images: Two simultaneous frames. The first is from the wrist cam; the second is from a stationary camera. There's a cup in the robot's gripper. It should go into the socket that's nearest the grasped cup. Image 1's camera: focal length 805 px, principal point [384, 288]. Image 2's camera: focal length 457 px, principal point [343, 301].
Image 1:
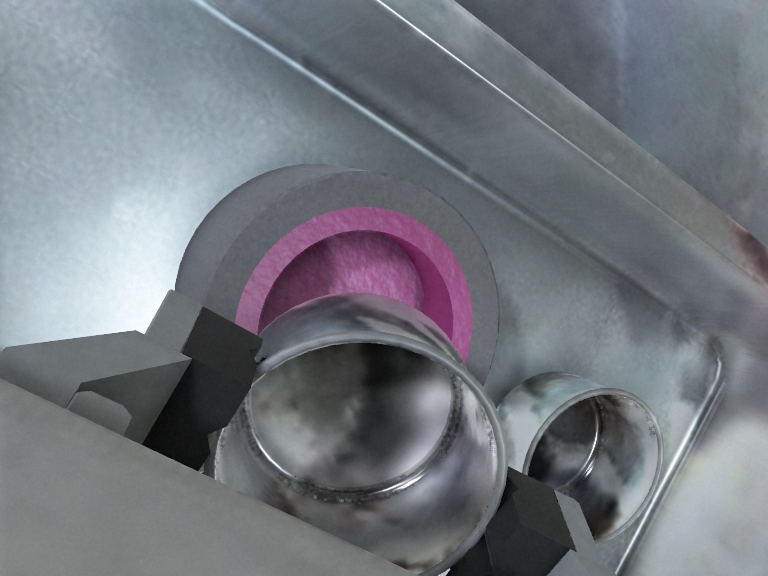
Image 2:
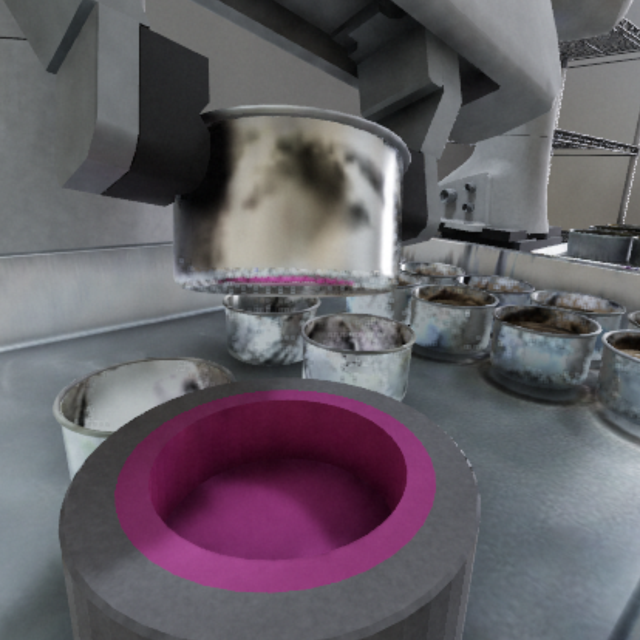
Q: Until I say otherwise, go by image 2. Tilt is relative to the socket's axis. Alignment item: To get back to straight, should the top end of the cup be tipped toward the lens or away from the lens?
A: The top end should be tipped 18.6° toward the lens.
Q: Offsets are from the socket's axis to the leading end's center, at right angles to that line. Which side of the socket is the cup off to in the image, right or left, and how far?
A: Right, 0.7 mm
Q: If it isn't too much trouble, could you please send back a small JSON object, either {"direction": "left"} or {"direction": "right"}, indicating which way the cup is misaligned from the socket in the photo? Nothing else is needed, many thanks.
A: {"direction": "right"}
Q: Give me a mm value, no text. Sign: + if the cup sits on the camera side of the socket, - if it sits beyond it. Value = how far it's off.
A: -11.7
